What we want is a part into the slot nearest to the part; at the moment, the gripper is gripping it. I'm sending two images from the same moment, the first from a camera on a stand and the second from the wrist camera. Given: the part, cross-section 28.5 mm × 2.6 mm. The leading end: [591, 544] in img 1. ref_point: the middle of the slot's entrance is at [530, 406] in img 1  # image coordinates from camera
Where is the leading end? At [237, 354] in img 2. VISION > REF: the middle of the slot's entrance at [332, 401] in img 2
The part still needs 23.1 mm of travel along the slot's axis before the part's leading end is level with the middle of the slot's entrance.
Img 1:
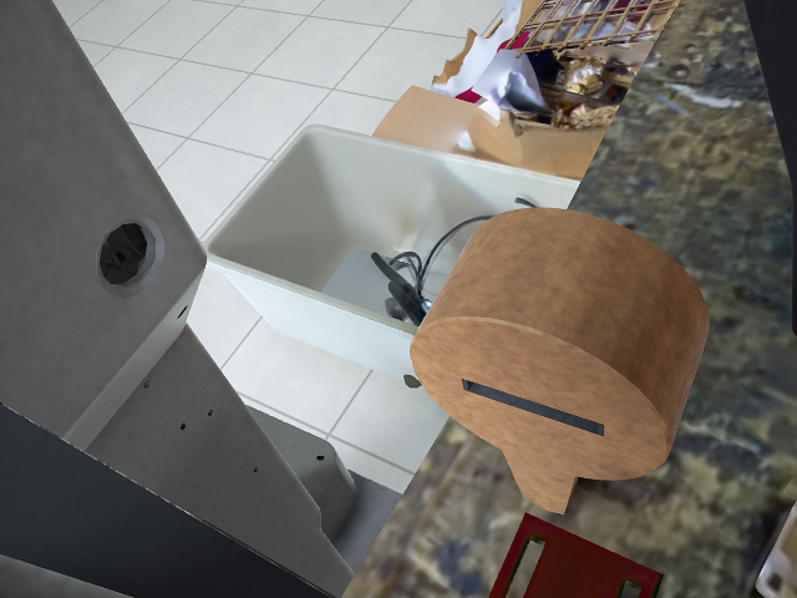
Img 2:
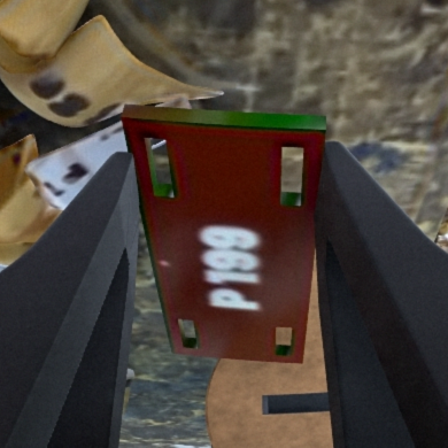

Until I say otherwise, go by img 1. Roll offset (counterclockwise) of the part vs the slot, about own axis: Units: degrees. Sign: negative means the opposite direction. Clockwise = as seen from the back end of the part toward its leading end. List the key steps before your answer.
Across its leading end, its midline runs from [525, 514] to [662, 576]
Matched to the slot, that would run from [525, 517] to [663, 574]
So it's rolled about 6° clockwise
=> -6
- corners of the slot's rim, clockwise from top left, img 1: [466, 380], [597, 423], [597, 434], [469, 391]
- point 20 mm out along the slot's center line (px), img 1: [495, 484]
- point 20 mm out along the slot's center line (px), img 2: [338, 371]
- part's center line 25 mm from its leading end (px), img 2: [234, 303]
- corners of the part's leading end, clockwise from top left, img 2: [173, 343], [303, 353], [302, 363], [171, 353]
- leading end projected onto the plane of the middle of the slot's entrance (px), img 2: [241, 390]
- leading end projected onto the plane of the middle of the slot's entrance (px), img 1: [626, 447]
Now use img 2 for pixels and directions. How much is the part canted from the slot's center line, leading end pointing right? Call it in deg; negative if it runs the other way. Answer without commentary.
-1
